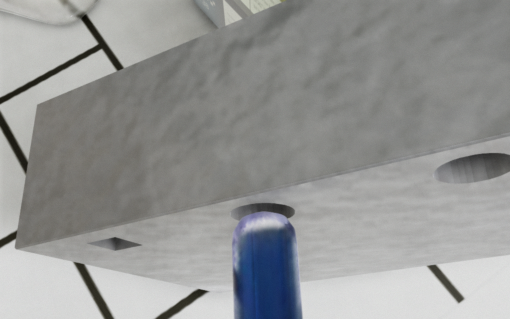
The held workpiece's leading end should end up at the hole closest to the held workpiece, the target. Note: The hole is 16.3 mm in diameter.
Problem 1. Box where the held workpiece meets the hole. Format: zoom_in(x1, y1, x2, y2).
zoom_in(150, 79, 390, 319)
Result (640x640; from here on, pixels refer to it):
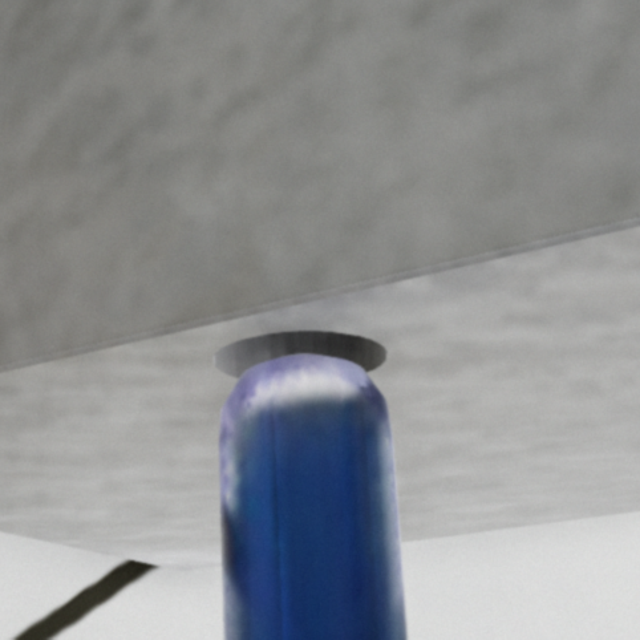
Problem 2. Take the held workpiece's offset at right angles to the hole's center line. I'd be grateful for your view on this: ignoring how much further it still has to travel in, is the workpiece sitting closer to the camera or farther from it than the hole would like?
closer
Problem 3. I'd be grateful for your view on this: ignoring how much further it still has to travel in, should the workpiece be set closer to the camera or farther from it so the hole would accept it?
farther
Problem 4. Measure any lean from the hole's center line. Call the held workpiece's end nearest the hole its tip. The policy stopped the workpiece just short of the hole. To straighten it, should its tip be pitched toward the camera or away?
Its tip should be pitched toward the camera.
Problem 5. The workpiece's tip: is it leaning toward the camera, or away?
away
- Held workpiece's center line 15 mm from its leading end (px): (310, 540)
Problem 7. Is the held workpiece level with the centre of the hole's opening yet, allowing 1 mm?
No
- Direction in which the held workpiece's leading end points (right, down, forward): [-0.04, -0.89, 0.46]
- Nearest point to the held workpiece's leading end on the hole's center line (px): (301, 395)
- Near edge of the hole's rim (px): (299, 331)
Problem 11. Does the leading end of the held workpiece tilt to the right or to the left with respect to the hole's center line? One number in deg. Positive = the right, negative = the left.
-0.7
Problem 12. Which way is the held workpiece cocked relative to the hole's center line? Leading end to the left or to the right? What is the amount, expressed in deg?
0.7° left
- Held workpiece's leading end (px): (301, 366)
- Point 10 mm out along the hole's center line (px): (304, 465)
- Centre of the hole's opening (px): (300, 359)
